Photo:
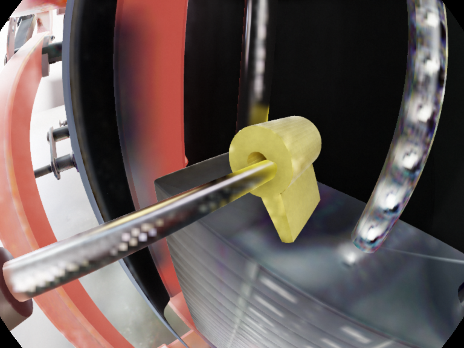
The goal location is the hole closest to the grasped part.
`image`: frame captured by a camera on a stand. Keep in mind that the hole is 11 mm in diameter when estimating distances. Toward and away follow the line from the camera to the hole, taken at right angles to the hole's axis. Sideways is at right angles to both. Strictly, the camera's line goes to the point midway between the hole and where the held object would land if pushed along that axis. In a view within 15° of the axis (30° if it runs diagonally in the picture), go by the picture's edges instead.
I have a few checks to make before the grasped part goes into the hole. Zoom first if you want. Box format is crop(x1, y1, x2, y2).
crop(230, 110, 330, 210)
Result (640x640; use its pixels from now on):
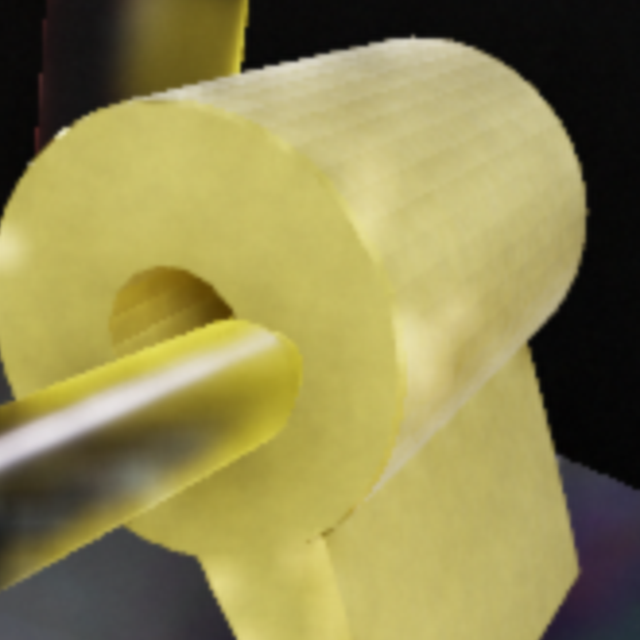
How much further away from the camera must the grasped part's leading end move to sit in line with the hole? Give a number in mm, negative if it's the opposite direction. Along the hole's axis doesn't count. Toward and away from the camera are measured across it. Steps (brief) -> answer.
Leading end at [276, 363], hole at [174, 343]
Gap along the axis ≈ 1.2 mm
Pushed straight in, it lands at [285, 358]
Its miss has a component of 86.4 px towards the camera
Scale that way ≈ 11.94 px/mm
Offset = 86.4 / 11.94 = 7.2 mm
So: 7.2
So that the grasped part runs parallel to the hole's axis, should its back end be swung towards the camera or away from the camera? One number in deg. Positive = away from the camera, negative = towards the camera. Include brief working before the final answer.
If it were straight, the grasped part would be seen about 34° from end-on
It's seen about 32° from end-on
Its back end leans 34 - 32 = 2° towards the camera, so its leading end points away from the camera
So: 2
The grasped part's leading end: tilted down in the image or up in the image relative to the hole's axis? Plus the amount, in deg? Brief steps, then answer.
Leading end at [276, 363]
20 mm back along its center line: [94, 451]
If it were straight, that would be at [96, 482]
The difference has a component of 27.8 px up in the image
At about 19.09 px/mm, that's 27.8 / 19.09 = 1.5 mm
Its back end leans asin(1.5 / 20) = 4° that way, so its leading end points down in the image
So: down, 4°
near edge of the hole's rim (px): [230, 307]
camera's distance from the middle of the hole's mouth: 8.4 cm
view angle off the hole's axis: 38°
